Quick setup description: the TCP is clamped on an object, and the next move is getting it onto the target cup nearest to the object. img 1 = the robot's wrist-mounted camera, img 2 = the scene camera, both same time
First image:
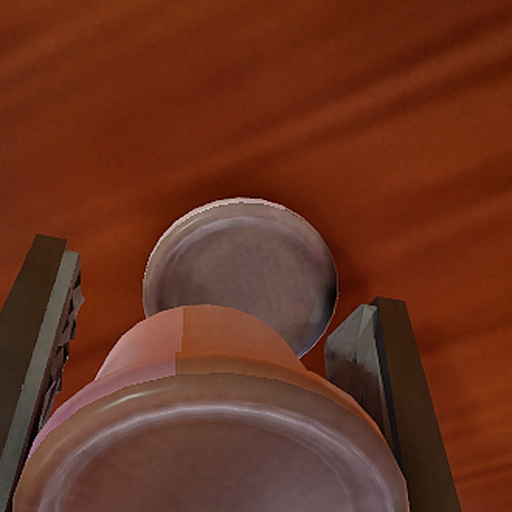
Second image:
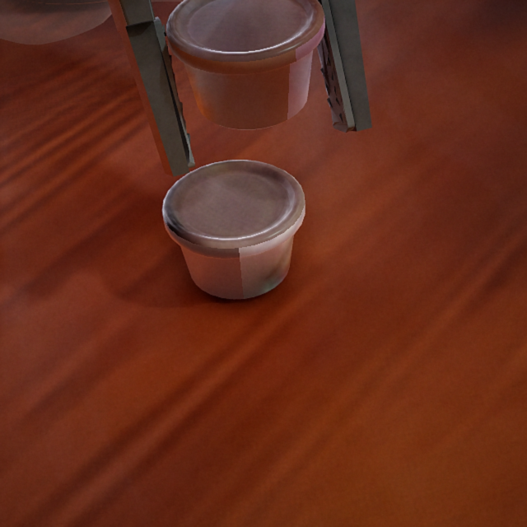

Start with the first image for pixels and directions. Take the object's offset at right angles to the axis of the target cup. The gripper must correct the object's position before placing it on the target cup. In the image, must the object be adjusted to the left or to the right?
To the right
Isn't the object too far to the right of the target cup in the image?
No
